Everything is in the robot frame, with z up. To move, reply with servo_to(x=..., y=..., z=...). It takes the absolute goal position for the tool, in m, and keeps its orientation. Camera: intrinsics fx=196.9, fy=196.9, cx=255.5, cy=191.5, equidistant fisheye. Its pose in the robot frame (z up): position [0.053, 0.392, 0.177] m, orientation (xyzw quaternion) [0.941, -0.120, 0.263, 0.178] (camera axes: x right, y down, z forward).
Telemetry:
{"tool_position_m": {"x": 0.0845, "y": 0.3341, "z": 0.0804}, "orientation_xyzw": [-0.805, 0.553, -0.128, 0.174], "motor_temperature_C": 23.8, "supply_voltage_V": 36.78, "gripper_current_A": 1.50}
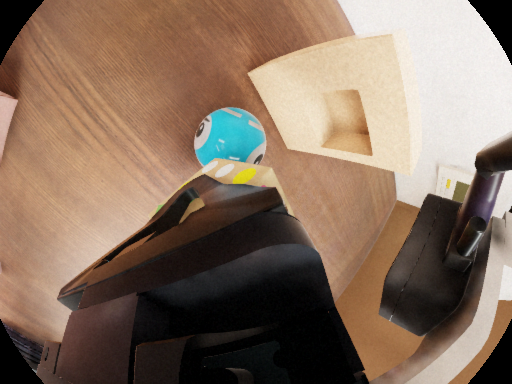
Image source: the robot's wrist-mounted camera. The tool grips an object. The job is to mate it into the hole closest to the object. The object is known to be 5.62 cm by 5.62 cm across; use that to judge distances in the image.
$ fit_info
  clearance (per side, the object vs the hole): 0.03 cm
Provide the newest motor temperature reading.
23.8 C
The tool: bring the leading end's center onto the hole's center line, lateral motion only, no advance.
servo_to(x=0.0859, y=0.3310, z=0.0762)
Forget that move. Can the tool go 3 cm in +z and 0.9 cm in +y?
servo_to(x=0.0845, y=0.3431, z=0.1104)
